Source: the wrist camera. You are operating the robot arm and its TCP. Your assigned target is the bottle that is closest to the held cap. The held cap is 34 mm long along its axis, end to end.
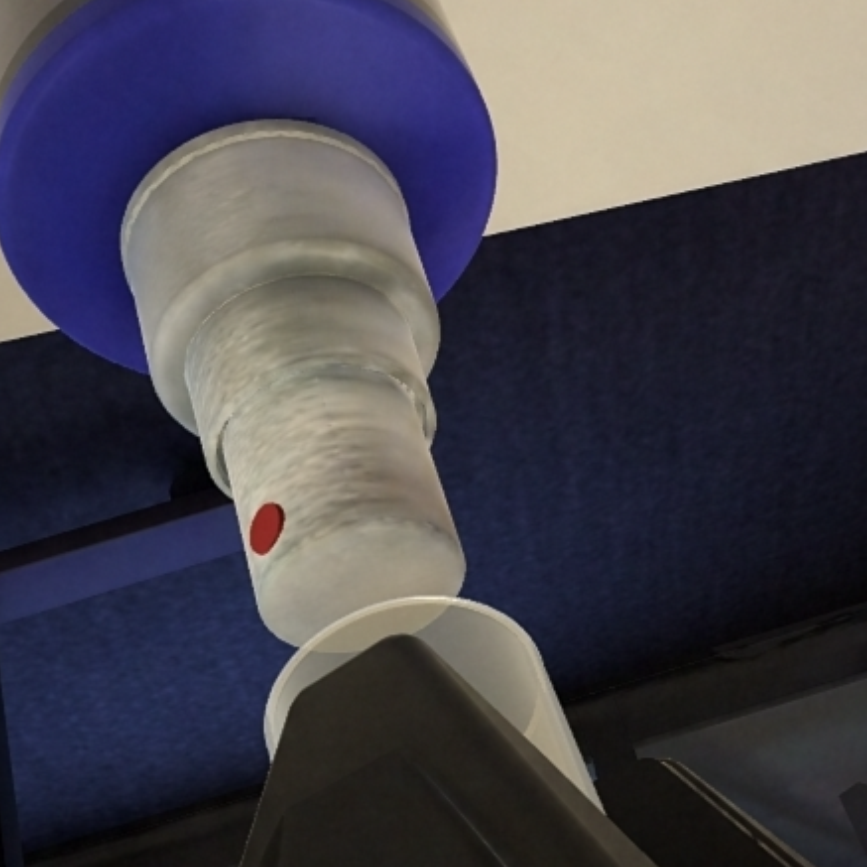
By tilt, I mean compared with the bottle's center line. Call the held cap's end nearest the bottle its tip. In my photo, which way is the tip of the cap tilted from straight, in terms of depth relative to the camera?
Away from the camera
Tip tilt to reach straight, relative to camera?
16.7° toward the camera.
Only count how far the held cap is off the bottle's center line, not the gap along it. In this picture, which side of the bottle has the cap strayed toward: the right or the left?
It has strayed toward the right.
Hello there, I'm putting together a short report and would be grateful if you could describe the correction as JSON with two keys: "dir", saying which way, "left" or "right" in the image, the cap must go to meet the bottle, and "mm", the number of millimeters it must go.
{"dir": "left", "mm": 0.7}
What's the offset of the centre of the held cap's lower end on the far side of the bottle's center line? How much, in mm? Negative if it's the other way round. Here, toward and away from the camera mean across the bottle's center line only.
+0.4
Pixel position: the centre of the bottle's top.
[365, 594]
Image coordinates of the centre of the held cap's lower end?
[408, 709]
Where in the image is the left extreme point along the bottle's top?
[261, 625]
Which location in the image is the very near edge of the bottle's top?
[347, 531]
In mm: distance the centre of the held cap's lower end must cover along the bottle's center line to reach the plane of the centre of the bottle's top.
11.5 mm
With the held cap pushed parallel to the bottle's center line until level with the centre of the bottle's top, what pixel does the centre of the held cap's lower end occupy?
[375, 595]
